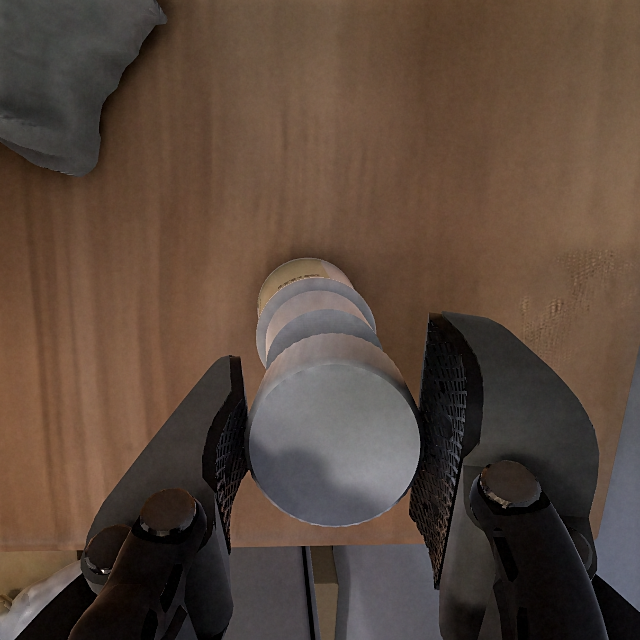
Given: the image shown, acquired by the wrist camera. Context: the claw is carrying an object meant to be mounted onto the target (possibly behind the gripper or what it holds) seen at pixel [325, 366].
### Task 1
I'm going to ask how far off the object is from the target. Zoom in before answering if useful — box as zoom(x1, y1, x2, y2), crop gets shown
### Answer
zoom(210, 260, 490, 540)
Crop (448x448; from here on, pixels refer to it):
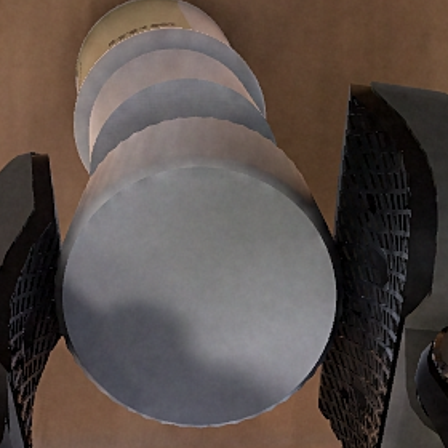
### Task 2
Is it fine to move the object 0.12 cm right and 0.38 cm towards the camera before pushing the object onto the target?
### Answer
No. Tilt the object's rear end 4.5° right and 6.9° away from the camera, pivoting on its leading end. Then make that move, and slide it straight on.
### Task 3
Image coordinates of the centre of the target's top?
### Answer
[185, 170]
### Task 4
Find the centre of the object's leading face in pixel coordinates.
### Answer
[196, 235]
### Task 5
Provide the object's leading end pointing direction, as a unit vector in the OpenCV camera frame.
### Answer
[0.01, -0.18, 0.98]
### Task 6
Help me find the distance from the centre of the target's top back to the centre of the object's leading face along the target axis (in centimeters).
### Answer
1.70 cm
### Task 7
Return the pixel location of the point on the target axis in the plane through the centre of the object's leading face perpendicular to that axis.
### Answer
[197, 210]
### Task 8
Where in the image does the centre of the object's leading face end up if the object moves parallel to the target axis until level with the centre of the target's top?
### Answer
[184, 192]
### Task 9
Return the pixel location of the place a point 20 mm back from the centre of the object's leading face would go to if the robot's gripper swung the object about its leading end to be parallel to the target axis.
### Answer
[215, 300]
